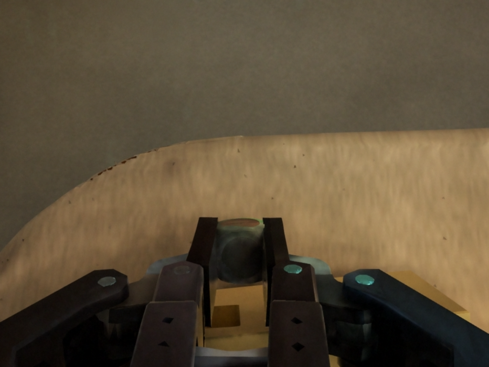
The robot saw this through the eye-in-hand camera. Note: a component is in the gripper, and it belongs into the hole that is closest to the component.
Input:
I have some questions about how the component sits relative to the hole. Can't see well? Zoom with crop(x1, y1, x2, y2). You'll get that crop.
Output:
crop(130, 147, 350, 367)
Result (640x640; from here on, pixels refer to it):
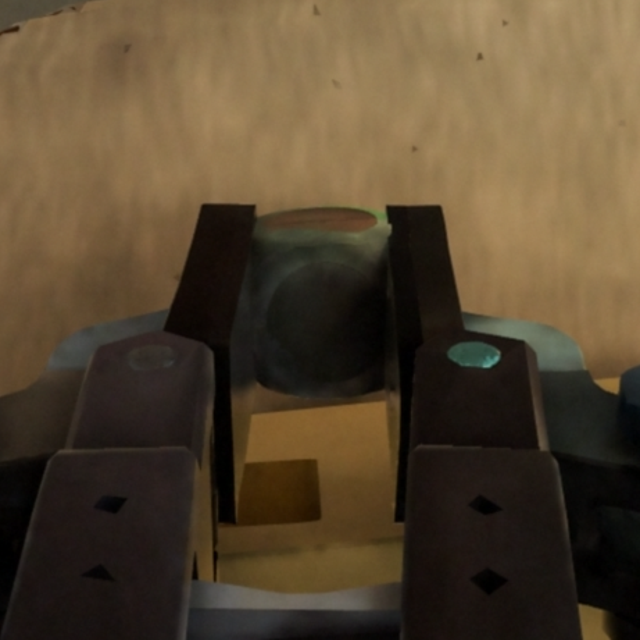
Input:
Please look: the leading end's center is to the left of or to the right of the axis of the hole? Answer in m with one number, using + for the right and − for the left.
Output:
0.0136
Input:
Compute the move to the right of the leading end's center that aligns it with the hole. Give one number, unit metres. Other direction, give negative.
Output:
-0.0136
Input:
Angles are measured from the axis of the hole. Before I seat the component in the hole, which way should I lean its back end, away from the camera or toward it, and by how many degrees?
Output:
Away from the camera, by 5 degrees.
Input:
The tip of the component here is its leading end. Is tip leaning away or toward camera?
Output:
away
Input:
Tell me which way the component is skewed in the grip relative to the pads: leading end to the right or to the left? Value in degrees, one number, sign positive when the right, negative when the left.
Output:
5
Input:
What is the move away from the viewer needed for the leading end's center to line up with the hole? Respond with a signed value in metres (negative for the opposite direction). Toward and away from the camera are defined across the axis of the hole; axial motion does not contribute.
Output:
0.0031
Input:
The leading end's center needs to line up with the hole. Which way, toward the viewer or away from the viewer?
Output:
away
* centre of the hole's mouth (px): (230, 493)
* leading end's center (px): (330, 374)
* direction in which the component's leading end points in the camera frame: [0.09, 0.98, 0.18]
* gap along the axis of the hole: 0.0143 m
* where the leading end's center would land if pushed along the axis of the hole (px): (341, 489)
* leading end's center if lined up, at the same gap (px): (218, 379)
